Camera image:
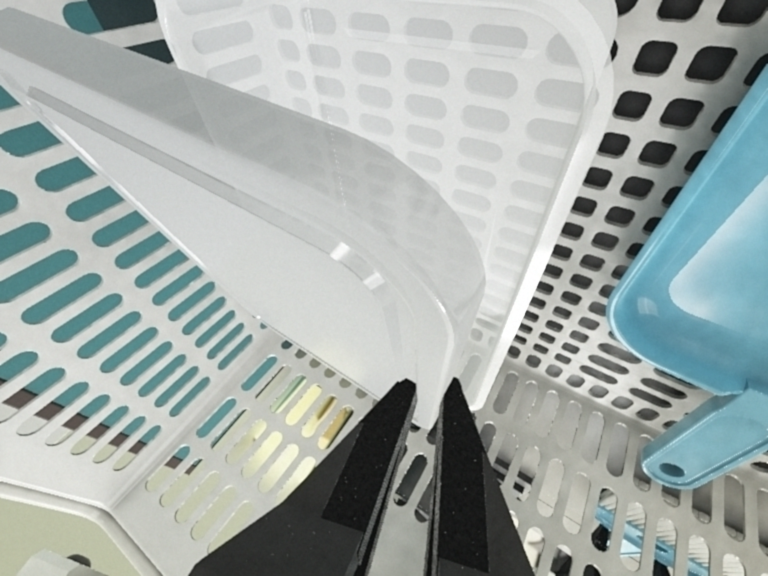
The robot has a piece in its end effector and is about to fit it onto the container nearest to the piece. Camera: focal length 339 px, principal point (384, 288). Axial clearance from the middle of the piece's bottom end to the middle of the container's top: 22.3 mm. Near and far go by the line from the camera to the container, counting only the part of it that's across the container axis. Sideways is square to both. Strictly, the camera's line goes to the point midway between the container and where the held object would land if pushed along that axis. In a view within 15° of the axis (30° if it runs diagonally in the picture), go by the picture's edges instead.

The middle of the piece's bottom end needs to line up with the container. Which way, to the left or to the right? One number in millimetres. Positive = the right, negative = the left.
8.4
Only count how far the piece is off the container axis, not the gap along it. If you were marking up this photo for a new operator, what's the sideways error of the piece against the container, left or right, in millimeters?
Left, 8.4 mm
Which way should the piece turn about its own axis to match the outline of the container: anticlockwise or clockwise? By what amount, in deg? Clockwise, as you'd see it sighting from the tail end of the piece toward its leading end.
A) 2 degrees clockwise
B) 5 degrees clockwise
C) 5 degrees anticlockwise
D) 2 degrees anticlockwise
C
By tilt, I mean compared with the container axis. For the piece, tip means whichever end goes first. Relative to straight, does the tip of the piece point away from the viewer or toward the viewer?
toward
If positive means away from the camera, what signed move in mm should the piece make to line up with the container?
-15.6 mm
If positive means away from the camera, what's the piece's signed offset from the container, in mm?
+15.6 mm
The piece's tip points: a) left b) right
a
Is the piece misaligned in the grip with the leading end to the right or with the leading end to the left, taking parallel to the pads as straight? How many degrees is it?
19 degrees right
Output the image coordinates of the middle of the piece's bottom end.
(300, 292)
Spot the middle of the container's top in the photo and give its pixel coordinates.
(355, 262)
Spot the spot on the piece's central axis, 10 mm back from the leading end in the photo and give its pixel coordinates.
(285, 309)
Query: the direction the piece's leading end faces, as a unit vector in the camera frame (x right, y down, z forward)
[0.54, -0.76, 0.35]
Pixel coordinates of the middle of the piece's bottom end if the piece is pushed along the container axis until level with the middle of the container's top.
(330, 261)
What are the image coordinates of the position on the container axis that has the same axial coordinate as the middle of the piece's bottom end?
(324, 295)
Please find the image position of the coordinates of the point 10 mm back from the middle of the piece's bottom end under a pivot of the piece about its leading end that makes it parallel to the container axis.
(284, 307)
